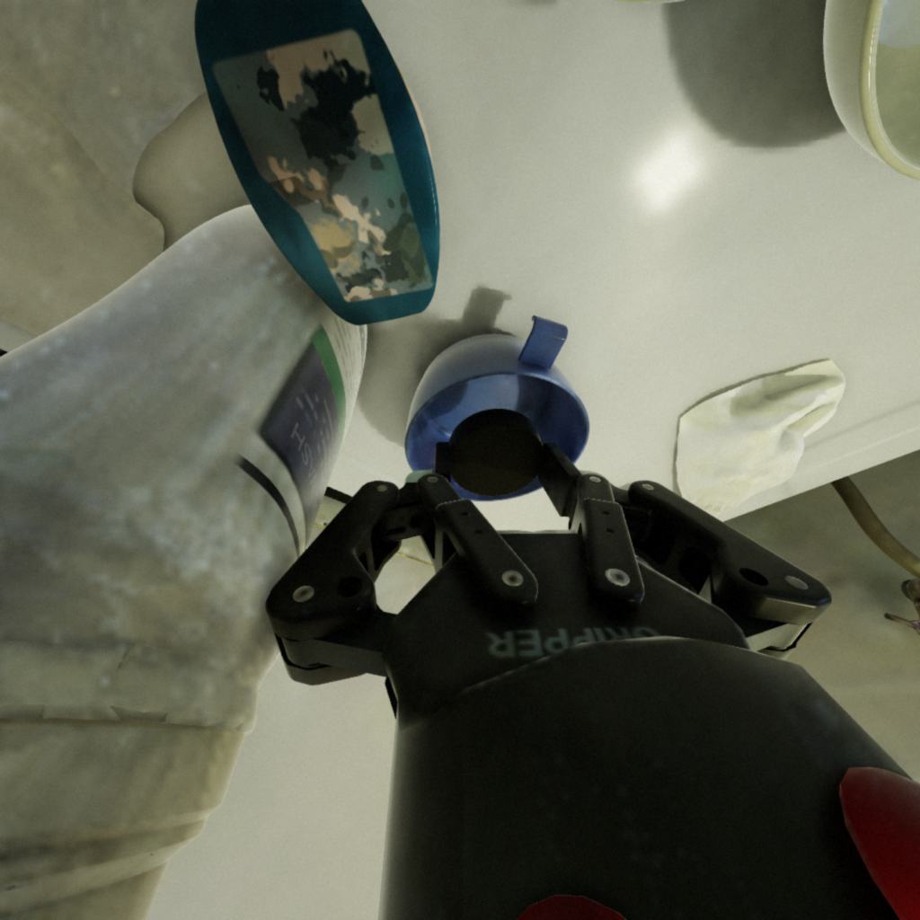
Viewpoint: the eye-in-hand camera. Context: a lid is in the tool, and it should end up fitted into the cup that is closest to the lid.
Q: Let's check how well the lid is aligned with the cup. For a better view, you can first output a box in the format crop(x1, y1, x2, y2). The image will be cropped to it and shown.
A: crop(300, 220, 620, 540)
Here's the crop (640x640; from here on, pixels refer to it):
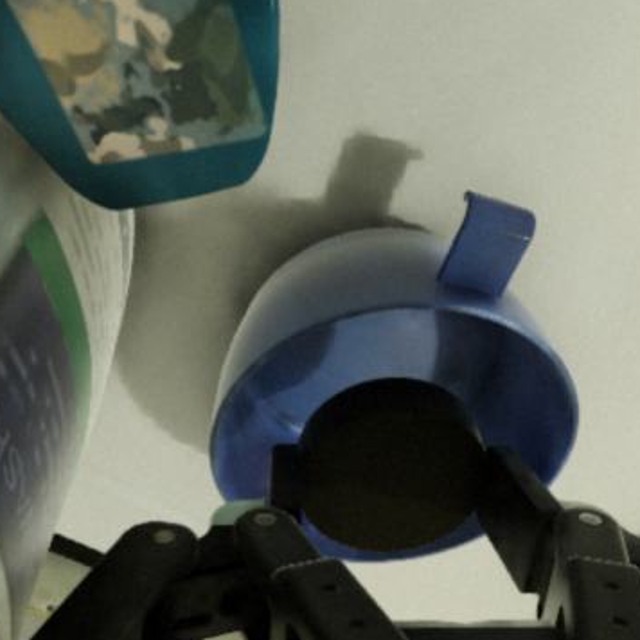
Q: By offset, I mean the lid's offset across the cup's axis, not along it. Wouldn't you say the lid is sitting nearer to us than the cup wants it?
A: Yes
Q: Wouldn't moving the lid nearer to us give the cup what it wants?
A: No
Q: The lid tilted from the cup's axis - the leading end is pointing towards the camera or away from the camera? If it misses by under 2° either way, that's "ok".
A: away
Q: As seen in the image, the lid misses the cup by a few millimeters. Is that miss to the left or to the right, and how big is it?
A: To the left, 1.2 mm
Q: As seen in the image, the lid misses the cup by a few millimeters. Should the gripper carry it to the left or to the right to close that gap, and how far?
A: To the right, 1.2 mm
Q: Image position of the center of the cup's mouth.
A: (392, 460)
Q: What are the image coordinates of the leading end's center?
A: (386, 453)
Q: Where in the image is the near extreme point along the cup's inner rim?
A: (366, 312)
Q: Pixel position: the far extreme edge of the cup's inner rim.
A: (409, 558)
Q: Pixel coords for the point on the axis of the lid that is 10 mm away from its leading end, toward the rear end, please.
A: (391, 477)
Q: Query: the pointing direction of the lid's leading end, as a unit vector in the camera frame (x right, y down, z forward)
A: [-0.04, -0.67, 0.74]
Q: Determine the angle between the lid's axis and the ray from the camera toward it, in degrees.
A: 40.5°
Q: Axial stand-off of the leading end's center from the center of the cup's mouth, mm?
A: 7.2 mm
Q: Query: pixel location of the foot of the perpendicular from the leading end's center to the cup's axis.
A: (395, 478)
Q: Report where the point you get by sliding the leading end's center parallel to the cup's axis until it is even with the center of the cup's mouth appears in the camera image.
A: (383, 435)
